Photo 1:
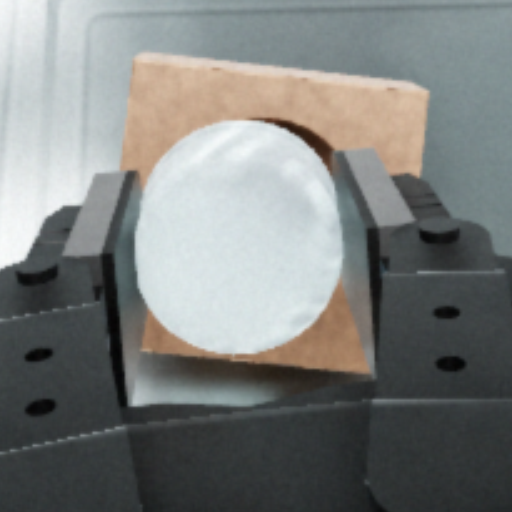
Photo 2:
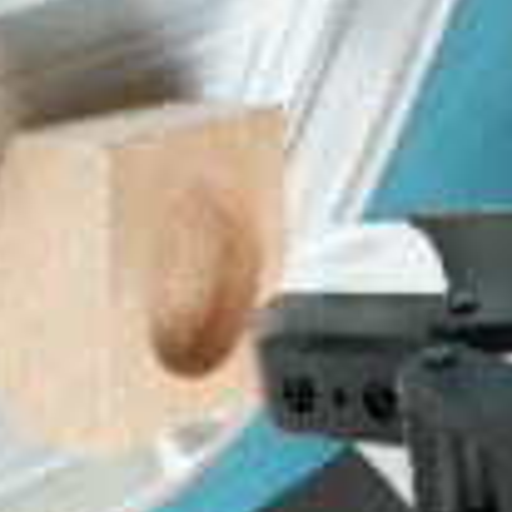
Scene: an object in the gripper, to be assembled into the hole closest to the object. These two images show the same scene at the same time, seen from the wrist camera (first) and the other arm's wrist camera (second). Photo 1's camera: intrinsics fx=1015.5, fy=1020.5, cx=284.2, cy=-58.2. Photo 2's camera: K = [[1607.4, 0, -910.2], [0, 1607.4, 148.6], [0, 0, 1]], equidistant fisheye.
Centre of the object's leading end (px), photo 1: (239, 215)
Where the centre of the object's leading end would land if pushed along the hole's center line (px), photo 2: (220, 300)
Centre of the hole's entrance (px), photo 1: (261, 216)
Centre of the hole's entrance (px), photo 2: (205, 276)
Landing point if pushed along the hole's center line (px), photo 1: (239, 185)
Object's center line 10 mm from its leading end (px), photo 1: (241, 238)
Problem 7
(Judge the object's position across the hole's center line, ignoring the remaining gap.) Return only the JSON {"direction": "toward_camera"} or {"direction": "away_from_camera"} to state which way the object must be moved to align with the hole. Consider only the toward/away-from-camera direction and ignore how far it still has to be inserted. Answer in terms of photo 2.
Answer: {"direction": "toward_camera"}
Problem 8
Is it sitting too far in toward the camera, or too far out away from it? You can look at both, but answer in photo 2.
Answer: Too far out away from it
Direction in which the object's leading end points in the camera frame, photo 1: [-0.07, -0.10, 0.99]
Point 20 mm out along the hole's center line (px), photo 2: (294, 292)
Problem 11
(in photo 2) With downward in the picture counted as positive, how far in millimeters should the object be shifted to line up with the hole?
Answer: -3.6 mm
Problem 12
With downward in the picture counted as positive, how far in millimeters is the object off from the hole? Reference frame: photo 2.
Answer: +3.6 mm
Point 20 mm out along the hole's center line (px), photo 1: (264, 243)
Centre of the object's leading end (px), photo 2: (327, 320)
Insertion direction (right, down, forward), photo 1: [-0.04, 0.04, 1.00]
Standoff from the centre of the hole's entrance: 24.4 mm
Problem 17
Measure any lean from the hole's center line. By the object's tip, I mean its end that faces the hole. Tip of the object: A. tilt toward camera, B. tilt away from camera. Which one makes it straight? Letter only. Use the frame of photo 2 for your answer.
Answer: A
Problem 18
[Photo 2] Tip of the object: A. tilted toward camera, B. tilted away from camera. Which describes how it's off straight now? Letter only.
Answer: B
